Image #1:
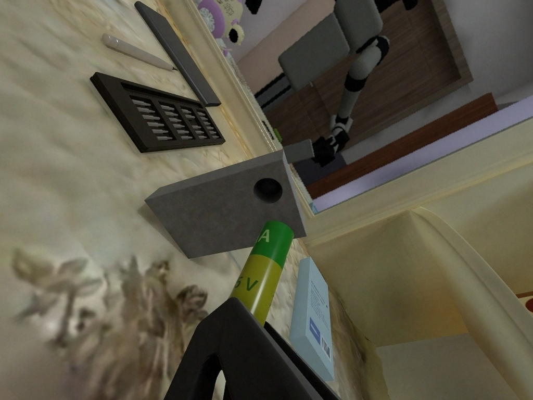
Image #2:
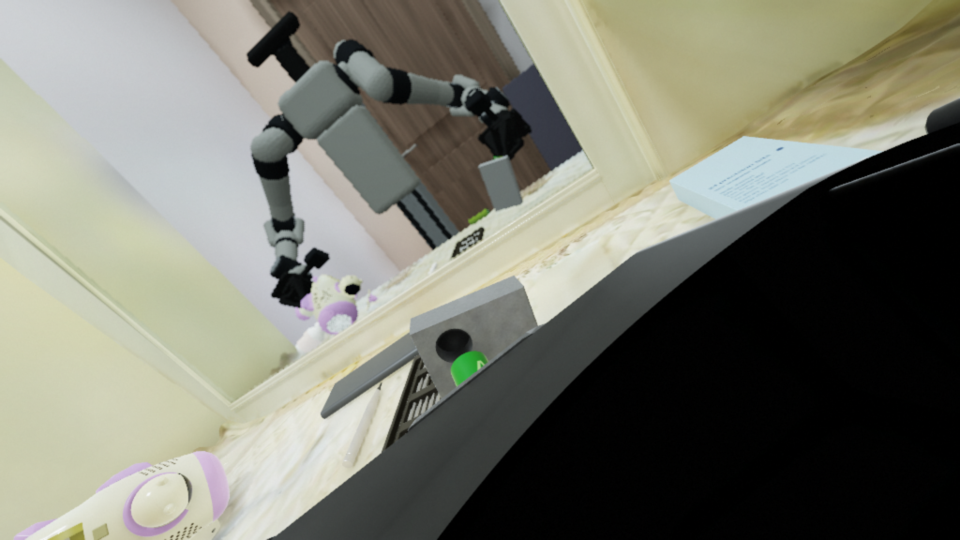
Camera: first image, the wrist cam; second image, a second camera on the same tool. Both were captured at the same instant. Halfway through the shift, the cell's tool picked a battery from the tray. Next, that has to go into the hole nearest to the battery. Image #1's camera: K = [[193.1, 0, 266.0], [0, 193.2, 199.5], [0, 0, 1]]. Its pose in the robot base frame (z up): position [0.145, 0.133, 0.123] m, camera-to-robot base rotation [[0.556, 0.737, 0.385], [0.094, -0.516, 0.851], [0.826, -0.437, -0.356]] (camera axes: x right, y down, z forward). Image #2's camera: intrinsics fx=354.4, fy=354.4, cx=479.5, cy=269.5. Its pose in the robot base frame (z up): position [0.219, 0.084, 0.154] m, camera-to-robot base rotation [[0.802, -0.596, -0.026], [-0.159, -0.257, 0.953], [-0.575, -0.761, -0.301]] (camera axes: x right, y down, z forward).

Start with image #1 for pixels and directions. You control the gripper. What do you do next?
Swing the battery's rear end 14° right and 14° closer to the camera, pivoting on its leading end. Shift the battery 8.0 mm left and 1.9 mm closer to the camera. Then slide it straight in.
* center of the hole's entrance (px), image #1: (267, 191)
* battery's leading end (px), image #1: (279, 229)
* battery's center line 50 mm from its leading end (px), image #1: (222, 367)
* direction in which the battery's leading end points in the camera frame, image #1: [0.36, -0.66, 0.67]
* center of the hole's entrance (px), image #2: (454, 345)
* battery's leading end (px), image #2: (467, 363)
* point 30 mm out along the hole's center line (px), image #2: (461, 383)
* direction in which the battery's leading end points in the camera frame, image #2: [-0.37, -0.48, 0.79]
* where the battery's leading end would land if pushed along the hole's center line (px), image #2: (459, 329)
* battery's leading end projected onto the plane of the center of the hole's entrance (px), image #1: (281, 195)

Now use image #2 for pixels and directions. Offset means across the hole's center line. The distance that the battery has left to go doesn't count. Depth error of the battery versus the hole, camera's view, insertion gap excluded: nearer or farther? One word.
nearer

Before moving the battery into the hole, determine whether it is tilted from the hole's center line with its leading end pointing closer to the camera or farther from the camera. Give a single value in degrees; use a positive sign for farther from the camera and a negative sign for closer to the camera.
-18
